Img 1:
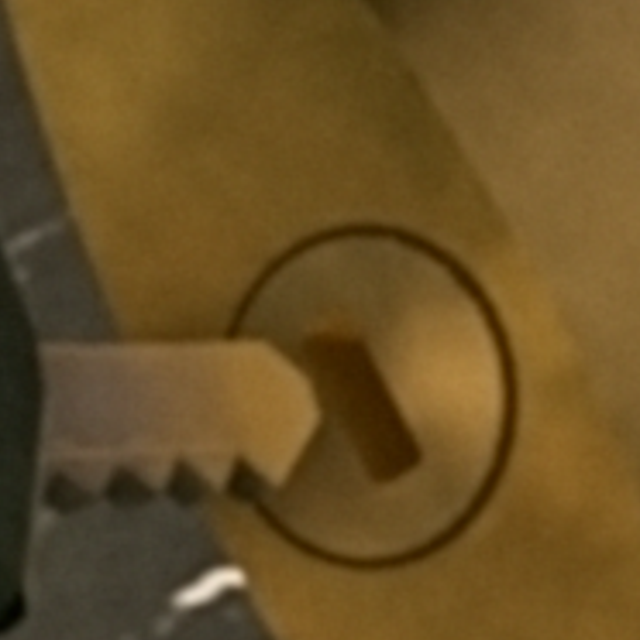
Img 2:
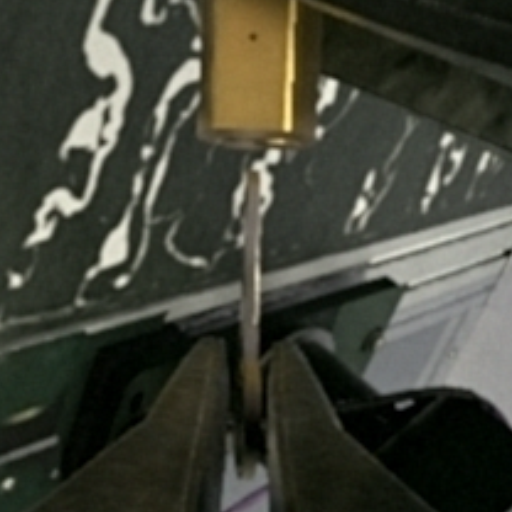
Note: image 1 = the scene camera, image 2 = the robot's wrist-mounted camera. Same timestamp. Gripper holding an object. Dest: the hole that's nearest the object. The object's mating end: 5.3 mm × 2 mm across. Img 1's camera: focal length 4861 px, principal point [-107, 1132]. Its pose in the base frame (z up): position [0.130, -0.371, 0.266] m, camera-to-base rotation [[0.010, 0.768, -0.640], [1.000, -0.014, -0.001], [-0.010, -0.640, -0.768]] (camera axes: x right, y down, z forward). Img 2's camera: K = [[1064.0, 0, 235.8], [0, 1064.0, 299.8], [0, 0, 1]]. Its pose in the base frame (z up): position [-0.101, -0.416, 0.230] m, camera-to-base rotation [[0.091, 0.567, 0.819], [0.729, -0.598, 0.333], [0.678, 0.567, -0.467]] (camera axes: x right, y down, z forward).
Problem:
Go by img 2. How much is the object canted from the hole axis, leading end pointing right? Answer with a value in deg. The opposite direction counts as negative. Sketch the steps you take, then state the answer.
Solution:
Leading end at [253, 169]
30 mm back along its center line: [246, 393]
If it were straight, that would be at [244, 391]
The difference has a component of 2.2 px right
At about 7.37 px/mm, that's 2.2 / 7.37 = 0.3 mm
Its back end leans asin(0.3 / 30) = 1° that way, so its leading end points left
So: -1

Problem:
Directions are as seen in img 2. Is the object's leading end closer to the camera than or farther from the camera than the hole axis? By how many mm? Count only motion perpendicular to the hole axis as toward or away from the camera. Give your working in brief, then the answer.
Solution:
Img 2: leading end at [253, 169], hole at [257, 143]
Img 1: leading end at [293, 403], hole at [361, 398]
Let g be the gap along the axis, d the offset away from img 2's camera, and s the offset to the right in img 2
s ≈ -0.5 mm
In img 2 it looks 3.5 mm out along the axis: 1.0 g + 0.04 d = 3.5
In img 1 it looks -0.1 mm across the axis (down is positive): 0.93 d - 0.36 s = -0.1
Solving: g = 3.5 mm, d = -0.3 mm
So: closer, 0.3 mm

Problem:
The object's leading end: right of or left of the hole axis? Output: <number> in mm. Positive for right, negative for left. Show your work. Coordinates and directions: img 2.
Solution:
Leading end at [253, 169], hole at [257, 143]
Gap along the axis ≈ 3.6 mm
Pushed straight in, it lands at [254, 143]
Its miss has a component of 3.5 px left
Scale that way ≈ 7.51 px/mm
Offset = 3.5 / 7.51 = 0.5 mm
So: -0.5

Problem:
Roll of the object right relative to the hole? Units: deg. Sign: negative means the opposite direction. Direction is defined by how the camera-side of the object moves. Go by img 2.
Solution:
7

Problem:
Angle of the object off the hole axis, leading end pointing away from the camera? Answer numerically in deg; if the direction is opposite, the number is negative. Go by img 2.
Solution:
2

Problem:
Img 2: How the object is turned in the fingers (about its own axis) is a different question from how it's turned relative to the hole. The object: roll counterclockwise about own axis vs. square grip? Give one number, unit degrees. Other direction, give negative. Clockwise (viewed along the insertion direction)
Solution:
-5
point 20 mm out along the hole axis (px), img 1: [34, 443]
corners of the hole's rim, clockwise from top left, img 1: [294, 338], [344, 302], [429, 459], [379, 494]
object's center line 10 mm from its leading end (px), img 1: [128, 412]
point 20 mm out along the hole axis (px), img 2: [251, 292]
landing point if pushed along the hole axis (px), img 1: [347, 396]
